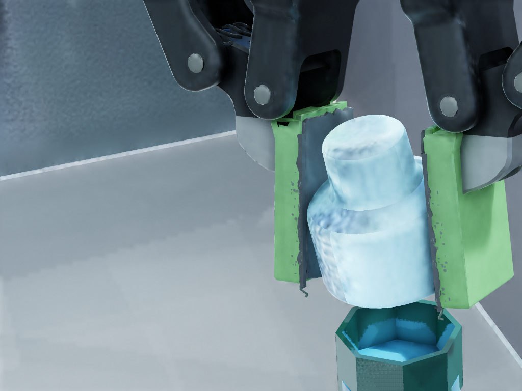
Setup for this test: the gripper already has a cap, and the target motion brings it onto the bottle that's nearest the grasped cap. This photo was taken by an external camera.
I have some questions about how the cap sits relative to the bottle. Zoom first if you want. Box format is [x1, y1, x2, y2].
[202, 71, 522, 391]
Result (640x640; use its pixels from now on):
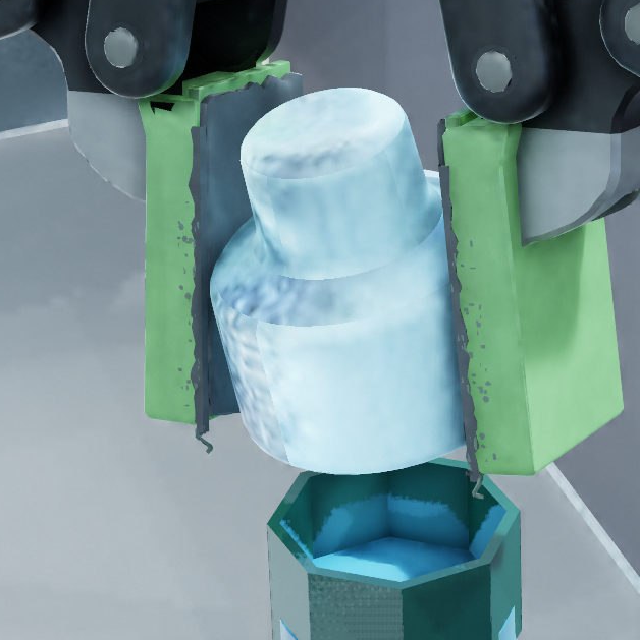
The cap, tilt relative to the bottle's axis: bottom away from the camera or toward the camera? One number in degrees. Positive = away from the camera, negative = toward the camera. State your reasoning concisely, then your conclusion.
If it were straight, the cap would be seen about 58° from end-on
It's seen about 58° from end-on
Its rear end leans 58 - 58 = 0°
So: 0
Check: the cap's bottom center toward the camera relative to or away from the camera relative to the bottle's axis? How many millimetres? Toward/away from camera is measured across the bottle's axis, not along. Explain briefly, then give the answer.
Bottom at [392, 391], bottle at [393, 516]
Gap along the axis ≈ 16.3 mm
Pushed straight on, it lands at [396, 509]
Its miss has a component of 7.7 px away from the camera
Scale that way ≈ 4.79 px/mm
Offset = 7.7 / 4.79 = 1.6 mm
So: away, 1.6 mm
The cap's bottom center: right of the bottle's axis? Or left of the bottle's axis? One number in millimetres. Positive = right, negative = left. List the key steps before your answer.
Bottom at [392, 391], bottle at [393, 516]
Gap along the axis ≈ 16.3 mm
Pushed straight on, it lands at [396, 509]
Its miss has a component of 3.3 px right
Scale that way ≈ 8.59 px/mm
Offset = 3.3 / 8.59 = 0.4 mm
So: 0.4
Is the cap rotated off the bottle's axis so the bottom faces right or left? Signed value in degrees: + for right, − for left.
11
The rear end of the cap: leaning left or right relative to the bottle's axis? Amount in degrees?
left, 11°
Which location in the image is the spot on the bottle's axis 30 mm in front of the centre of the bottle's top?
[385, 296]
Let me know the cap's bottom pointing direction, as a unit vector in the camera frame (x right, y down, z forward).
[0.25, 0.83, 0.49]
